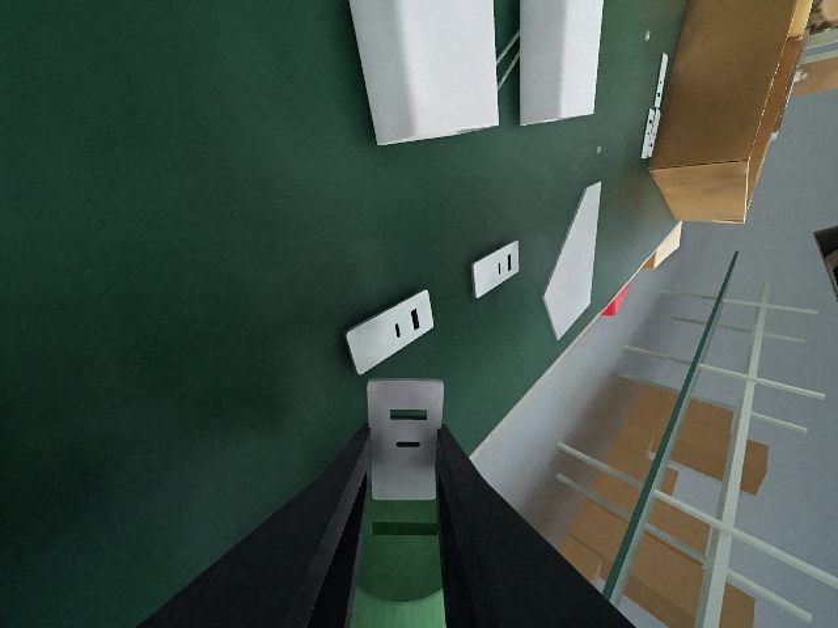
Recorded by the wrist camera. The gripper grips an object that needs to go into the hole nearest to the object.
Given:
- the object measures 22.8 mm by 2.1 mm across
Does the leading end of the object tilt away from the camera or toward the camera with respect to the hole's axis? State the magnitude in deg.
away, 7 deg
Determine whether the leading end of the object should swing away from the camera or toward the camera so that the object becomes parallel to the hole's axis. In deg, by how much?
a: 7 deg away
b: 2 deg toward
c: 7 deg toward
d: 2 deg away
c
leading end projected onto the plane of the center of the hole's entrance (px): [404, 535]
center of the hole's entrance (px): [404, 528]
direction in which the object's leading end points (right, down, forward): [-0.03, 0.92, 0.40]
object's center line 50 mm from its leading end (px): [405, 382]
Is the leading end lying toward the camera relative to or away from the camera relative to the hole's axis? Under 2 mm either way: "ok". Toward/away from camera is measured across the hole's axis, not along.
toward
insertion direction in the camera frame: [-0.01, 0.96, 0.29]
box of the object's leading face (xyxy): [372, 494, 435, 500]
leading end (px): [404, 497]
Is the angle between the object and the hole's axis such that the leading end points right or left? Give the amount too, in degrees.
left, 1 deg
